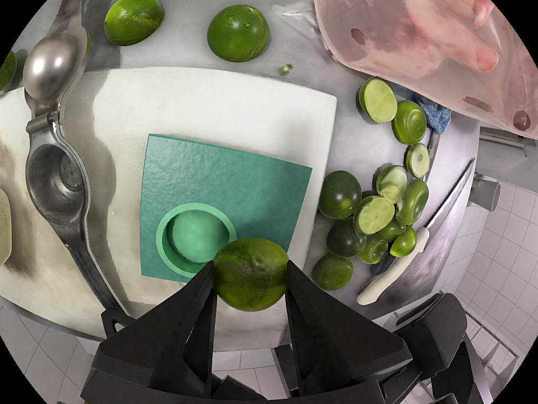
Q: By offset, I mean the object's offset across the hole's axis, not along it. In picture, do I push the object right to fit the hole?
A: No
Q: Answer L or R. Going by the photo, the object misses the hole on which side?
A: R
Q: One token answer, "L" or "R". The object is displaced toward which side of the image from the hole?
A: R
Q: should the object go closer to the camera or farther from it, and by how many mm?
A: closer to the camera, 5.9 mm
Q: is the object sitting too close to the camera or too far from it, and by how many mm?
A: too far from the camera, 5.9 mm
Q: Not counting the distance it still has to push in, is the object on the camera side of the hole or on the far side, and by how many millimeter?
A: On the far side, 5.9 mm.
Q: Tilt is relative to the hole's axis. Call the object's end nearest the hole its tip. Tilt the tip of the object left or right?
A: Left
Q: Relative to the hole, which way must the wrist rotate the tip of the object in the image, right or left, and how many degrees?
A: Left, 7.2 degrees
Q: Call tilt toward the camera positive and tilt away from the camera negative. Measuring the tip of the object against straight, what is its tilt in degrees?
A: +5.8°
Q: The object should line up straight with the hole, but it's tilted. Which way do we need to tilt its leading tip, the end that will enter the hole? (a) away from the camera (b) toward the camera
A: a
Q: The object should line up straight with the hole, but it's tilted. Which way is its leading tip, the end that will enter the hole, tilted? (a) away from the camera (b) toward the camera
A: b
